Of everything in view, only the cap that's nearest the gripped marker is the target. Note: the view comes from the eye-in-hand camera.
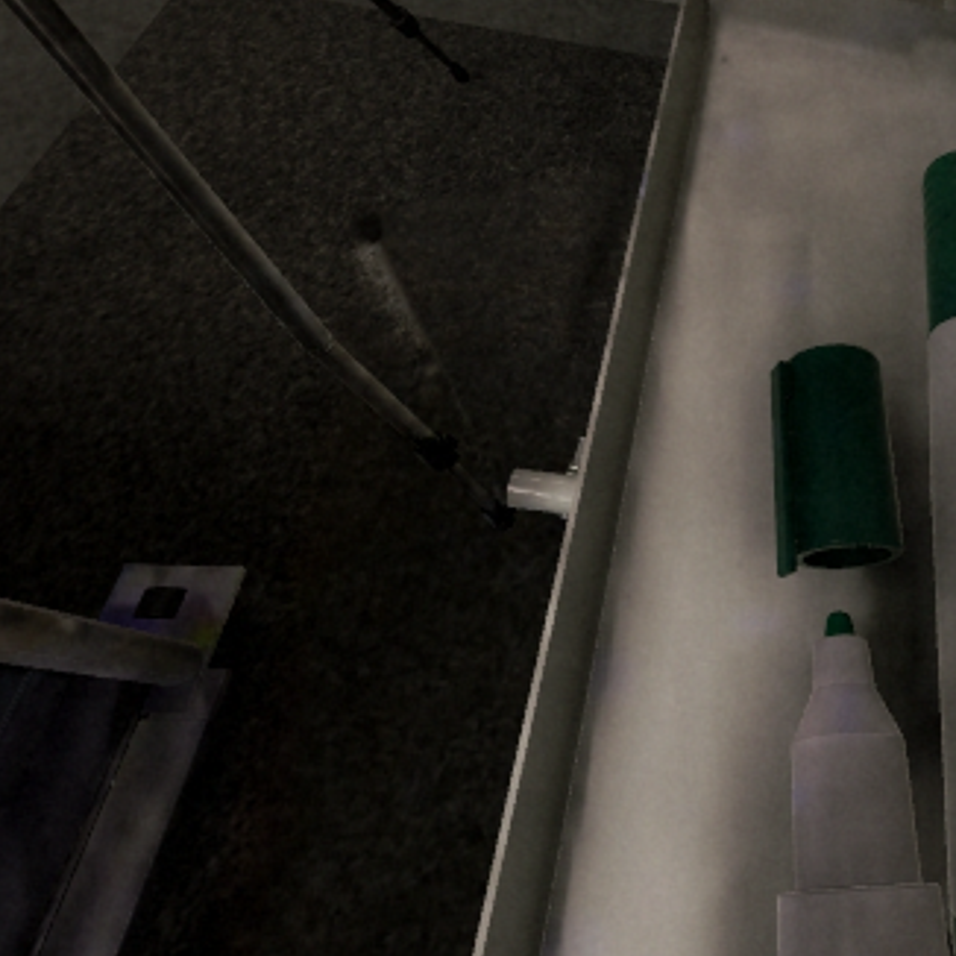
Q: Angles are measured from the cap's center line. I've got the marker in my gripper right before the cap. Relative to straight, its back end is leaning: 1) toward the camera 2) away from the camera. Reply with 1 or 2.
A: 1
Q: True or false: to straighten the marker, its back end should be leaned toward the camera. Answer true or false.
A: false
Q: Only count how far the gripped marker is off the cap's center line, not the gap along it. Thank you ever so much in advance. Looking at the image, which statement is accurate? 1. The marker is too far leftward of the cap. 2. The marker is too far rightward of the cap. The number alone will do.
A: 1
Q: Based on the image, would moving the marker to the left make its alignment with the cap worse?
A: Yes
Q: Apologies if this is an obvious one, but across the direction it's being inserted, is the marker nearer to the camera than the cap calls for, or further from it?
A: nearer
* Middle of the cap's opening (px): (847,557)
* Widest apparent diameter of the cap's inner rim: 90 px
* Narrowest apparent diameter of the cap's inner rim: 20 px
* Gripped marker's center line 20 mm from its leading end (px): (850,782)
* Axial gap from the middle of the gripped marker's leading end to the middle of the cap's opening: 9.2 mm
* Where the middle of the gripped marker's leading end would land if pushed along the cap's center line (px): (833,544)
